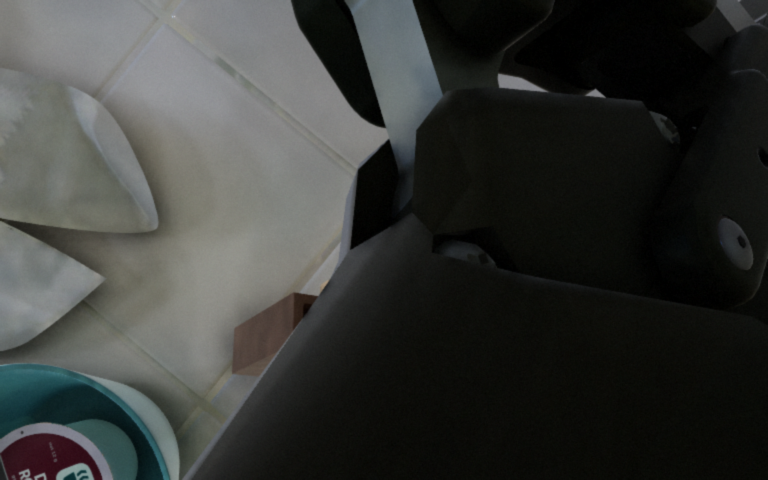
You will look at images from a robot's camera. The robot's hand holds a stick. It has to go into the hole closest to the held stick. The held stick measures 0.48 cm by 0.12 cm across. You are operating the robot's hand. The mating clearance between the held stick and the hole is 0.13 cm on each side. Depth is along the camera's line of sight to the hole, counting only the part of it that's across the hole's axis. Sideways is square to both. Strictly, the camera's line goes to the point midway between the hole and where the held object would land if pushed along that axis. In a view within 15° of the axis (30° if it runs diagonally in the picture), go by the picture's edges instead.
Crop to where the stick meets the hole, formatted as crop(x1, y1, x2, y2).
crop(260, 230, 370, 340)
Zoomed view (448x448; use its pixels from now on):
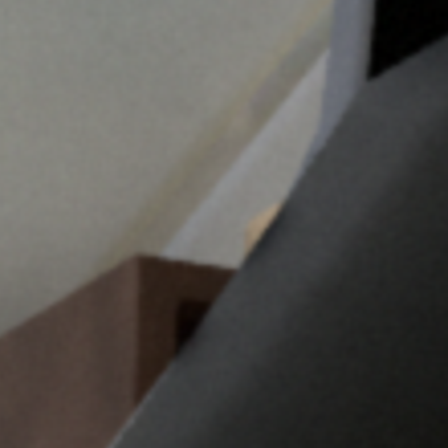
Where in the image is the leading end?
(250, 249)
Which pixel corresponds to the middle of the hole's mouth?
(197, 344)
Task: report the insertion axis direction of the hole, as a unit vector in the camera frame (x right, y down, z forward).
[-0.51, 0.31, 0.80]
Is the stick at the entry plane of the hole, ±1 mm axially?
No
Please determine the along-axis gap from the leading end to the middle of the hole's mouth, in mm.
7.0
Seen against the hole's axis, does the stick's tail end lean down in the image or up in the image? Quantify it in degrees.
Hard to tell from this view: somewhere between 21 degrees up and 13 degrees down. I'd look again from closer, or from another side.
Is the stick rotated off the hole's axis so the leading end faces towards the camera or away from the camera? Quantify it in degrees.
Hard to tell from this view: somewhere between 15 degrees towards and 18 degrees away. A closer look or another angle would help.
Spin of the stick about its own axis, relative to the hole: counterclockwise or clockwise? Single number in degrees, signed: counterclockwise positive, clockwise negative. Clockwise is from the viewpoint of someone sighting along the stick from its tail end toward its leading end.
-5
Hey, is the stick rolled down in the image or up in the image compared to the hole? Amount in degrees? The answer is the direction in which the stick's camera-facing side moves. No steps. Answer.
5 degrees up
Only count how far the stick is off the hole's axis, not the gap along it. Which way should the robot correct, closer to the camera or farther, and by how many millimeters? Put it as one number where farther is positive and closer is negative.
-4.6 mm
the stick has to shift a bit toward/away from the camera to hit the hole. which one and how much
toward, 4.6 mm
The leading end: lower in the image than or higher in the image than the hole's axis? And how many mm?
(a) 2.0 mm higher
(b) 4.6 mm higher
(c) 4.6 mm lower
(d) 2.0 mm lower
b
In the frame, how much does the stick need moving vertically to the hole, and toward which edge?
4.6 mm, toward the bottom edge
